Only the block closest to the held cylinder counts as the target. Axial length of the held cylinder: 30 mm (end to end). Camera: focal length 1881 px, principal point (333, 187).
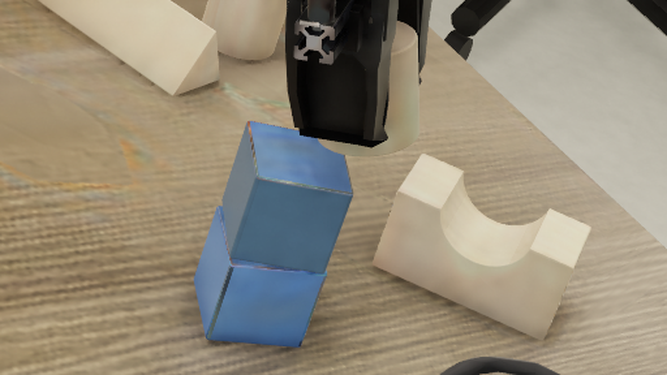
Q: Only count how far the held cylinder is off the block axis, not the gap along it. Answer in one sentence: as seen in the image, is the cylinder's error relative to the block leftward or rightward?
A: Its error is rightward.
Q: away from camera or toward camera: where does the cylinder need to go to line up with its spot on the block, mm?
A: away from camera, 1.3 mm
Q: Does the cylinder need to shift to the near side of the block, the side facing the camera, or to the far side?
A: far
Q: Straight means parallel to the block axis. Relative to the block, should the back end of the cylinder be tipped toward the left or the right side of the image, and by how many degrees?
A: Toward the right side, 20.0 degrees
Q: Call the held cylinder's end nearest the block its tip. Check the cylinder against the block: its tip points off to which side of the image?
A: Right
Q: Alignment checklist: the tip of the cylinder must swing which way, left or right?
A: left
